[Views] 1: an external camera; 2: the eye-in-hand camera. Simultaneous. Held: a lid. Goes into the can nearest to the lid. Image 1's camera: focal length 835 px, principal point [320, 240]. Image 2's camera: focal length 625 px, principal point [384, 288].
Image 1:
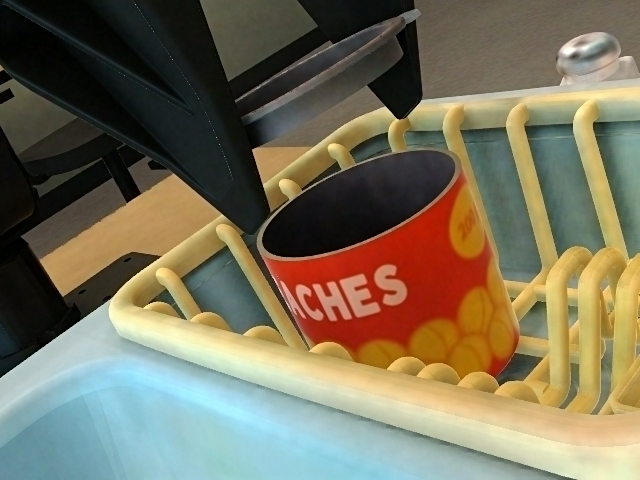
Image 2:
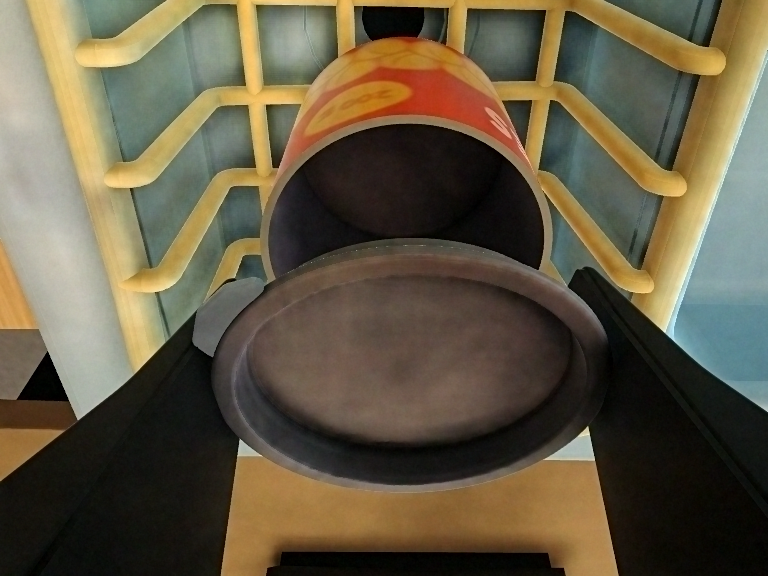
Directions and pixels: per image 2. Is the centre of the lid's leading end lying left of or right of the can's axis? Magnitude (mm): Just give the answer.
0.4 mm left
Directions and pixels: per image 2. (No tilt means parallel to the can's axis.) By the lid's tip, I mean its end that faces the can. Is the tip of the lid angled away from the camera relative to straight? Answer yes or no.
no
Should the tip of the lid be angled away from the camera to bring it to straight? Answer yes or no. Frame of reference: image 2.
yes
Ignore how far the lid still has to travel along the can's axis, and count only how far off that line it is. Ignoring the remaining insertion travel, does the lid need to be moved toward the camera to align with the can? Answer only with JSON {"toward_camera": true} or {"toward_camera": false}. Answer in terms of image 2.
{"toward_camera": true}
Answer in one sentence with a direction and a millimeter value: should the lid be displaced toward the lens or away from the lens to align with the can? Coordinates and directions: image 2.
It should be displaced 2.9 mm toward the lens.
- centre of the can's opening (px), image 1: [357, 201]
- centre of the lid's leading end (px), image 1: [308, 104]
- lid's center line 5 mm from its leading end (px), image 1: [299, 88]
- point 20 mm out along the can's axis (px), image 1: [329, 138]
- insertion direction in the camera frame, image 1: [0.39, 0.84, 0.38]
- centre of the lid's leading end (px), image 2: [408, 360]
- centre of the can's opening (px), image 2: [405, 253]
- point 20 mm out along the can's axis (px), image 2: [408, 311]
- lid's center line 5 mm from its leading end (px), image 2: [409, 383]
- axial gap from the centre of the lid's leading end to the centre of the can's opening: 30.5 mm
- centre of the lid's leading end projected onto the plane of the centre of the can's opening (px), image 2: [404, 264]
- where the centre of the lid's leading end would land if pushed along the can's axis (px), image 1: [350, 200]
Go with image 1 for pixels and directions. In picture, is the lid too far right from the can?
No
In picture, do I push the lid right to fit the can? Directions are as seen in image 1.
Yes
